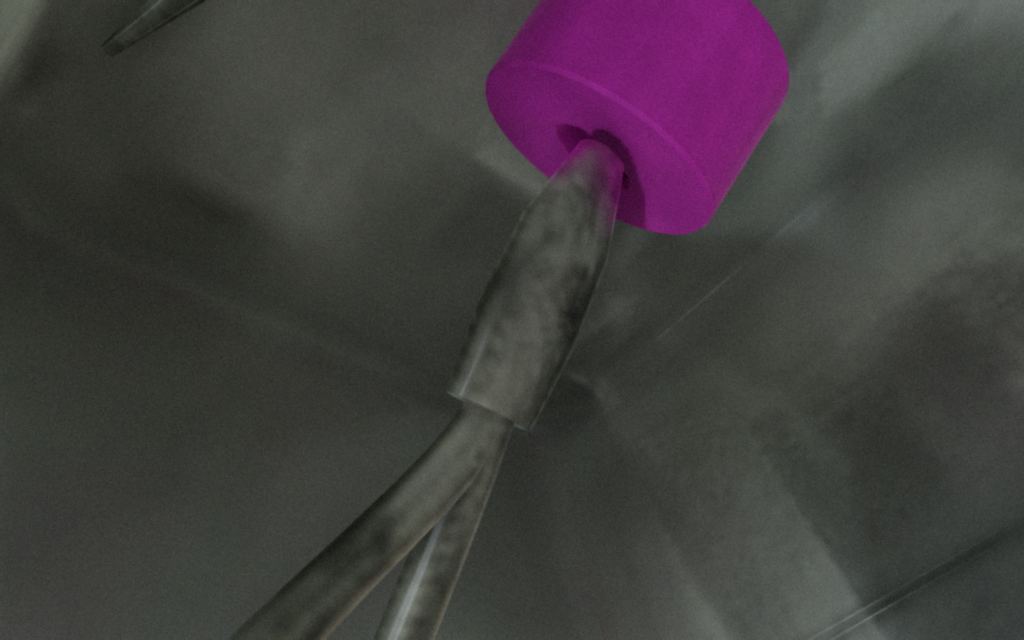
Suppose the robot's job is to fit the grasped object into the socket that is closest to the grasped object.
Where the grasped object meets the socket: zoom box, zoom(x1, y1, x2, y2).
zoom(190, 20, 800, 630)
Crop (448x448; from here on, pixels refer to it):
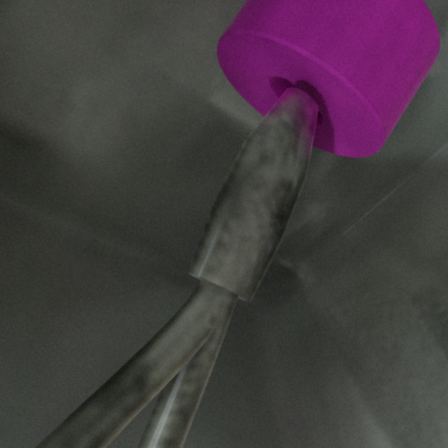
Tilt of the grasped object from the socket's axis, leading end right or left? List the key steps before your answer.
Leading end at (303, 99)
50 mm back along its center line: (178, 382)
If it were straight, that would be at (133, 356)
The difference has a component of 51.3 px right
At about 6.53 px/mm, that's 51.3 / 6.53 = 7.9 mm
Its tail end leans asin(7.9 / 50) = 9° that way, so its leading end points left
Answer: Left
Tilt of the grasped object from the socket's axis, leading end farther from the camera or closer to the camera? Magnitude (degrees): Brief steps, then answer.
If it were straight, the grasped object would be seen about 67° from end-on
It's seen about 65° from end-on
Its tail end leans 67 - 65 = 2° closer to the camera, so its leading end points farther from the camera
Answer: Farther, 2°
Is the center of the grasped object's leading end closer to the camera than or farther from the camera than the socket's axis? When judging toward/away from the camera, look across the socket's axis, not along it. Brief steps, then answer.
Leading end at (303, 99), socket at (296, 101)
Gap along the axis ≈ 2.9 mm
Pushed straight in, it lands at (312, 85)
Its miss has a component of 21.8 px closer to the camera
Scale that way ≈ 2.27 px/mm
Offset = 21.8 / 2.27 = 9.6 mm
Answer: Closer
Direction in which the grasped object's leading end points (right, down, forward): [0.40, -0.90, 0.19]
